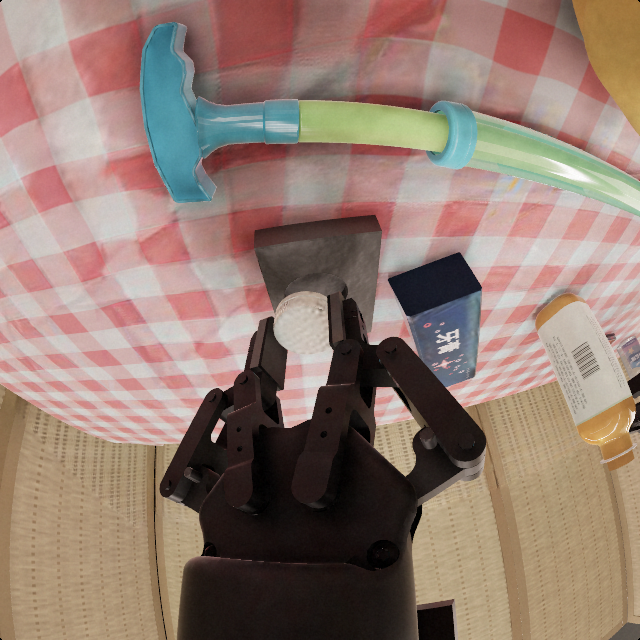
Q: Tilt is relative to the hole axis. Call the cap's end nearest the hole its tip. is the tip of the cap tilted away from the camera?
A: yes
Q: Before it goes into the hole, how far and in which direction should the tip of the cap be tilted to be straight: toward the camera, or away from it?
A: 15° toward the camera
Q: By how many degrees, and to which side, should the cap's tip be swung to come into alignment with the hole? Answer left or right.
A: 6 degrees, left
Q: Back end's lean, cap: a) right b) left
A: b
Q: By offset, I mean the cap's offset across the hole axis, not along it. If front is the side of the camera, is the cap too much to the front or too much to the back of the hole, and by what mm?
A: Too much to the front, 7.0 mm.
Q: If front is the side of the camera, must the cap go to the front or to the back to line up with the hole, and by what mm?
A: To the back, 7.0 mm.
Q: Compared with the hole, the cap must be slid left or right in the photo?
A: Right
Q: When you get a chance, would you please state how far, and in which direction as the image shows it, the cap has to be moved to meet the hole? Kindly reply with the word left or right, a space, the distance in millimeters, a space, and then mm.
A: right 6.7 mm
